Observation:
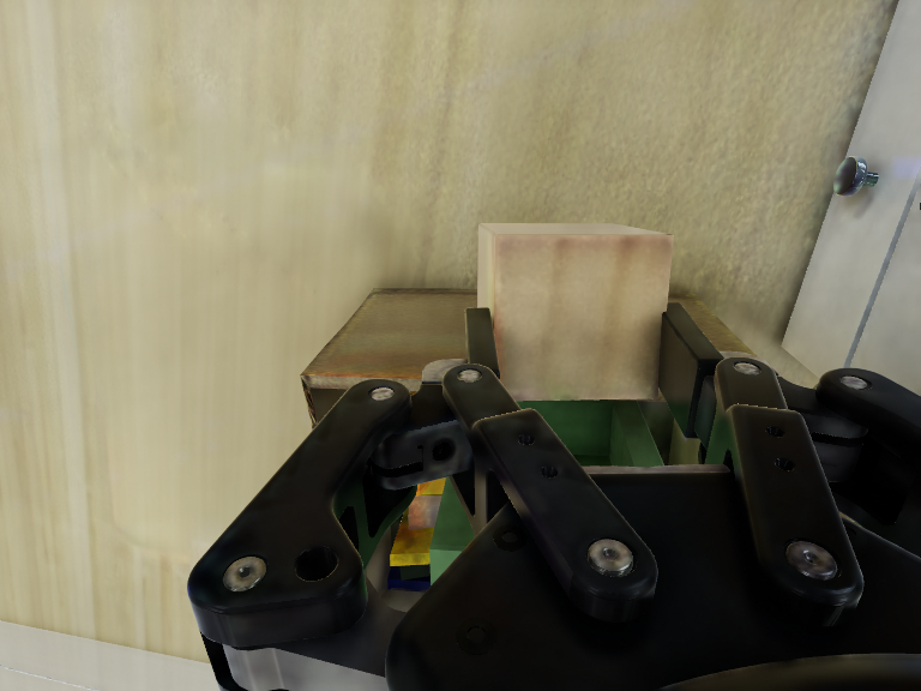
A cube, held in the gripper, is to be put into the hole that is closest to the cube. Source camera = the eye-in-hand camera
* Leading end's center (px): (556, 373)
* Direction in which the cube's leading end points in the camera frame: [0.00, 0.97, 0.26]
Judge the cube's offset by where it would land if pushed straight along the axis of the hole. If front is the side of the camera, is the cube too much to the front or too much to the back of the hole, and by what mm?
Too much to the front, 12 mm.
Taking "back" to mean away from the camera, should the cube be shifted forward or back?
back
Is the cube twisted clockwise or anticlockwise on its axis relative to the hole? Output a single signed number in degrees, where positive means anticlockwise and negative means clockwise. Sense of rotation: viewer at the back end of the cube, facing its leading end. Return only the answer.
9
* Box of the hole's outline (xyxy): [480, 399, 637, 475]
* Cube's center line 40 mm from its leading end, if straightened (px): (561, 250)
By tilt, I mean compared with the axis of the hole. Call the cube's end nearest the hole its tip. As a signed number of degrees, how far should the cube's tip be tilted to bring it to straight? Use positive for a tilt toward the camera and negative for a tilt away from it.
-5°
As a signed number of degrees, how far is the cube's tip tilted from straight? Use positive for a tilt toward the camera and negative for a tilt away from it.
+5°
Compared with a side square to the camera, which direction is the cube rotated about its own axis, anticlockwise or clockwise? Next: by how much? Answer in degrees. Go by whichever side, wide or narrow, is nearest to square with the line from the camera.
Anticlockwise, 13 degrees
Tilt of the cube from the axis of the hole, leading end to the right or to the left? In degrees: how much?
0 degrees
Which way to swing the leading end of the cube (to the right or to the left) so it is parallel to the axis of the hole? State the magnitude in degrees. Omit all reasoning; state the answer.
0 degrees
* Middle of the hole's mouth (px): (554, 432)
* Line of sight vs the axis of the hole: 62 degrees
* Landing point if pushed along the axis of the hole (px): (553, 448)
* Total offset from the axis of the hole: 12 mm
